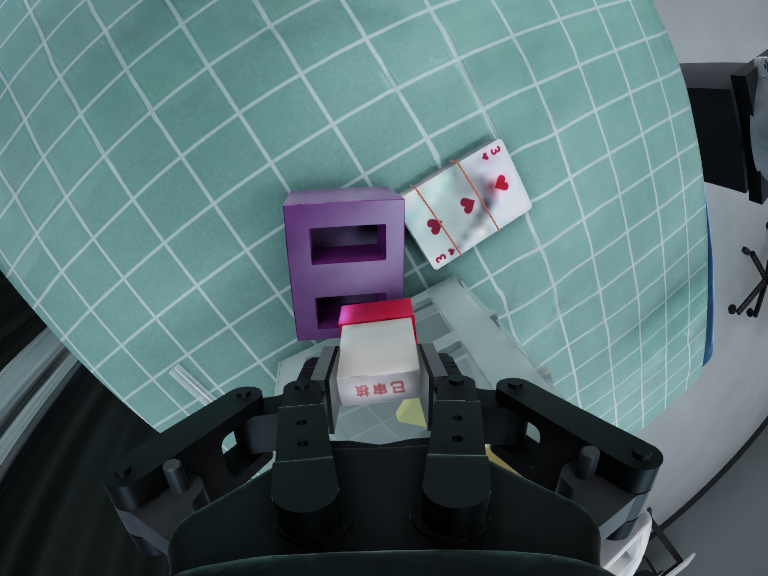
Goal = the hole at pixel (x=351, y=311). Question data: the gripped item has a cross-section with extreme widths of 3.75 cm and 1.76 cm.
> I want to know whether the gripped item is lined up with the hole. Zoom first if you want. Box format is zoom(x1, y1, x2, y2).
zoom(250, 260, 470, 480)
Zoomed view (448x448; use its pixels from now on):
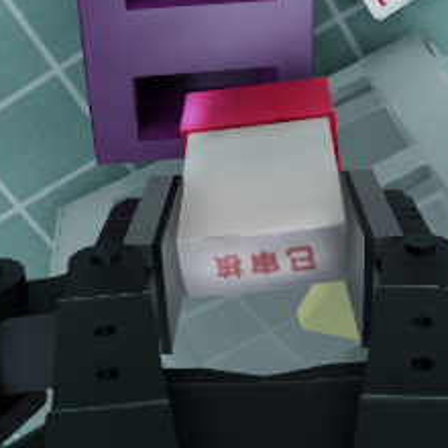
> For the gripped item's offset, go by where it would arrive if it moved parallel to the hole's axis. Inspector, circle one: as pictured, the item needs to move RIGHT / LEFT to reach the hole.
Left
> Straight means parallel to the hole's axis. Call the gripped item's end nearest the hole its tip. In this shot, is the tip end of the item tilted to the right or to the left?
It's tilted to the right.
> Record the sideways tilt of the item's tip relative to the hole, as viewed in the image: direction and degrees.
Right, 8°
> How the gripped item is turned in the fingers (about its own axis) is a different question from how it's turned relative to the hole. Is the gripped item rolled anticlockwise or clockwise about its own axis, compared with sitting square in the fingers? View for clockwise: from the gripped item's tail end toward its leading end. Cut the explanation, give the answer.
anticlockwise
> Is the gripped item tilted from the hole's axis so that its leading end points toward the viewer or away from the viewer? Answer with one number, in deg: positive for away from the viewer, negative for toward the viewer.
2
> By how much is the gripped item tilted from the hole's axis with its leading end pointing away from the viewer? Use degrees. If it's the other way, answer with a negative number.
2
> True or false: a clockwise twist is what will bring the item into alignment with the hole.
True
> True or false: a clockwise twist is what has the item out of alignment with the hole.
False
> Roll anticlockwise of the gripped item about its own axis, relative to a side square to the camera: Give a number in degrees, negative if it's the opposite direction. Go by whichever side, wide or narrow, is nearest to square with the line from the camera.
6
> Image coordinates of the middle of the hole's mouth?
[206, 104]
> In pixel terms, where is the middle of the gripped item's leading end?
[260, 113]
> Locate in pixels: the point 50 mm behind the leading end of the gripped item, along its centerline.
[263, 221]
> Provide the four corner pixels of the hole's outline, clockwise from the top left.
[131, 77], [277, 66], [278, 129], [138, 141]
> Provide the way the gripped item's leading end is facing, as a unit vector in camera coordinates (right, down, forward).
[-0.03, -0.39, 0.92]
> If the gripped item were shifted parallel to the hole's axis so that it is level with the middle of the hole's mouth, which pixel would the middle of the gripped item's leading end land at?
[256, 100]
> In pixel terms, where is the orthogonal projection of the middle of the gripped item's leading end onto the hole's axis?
[209, 117]
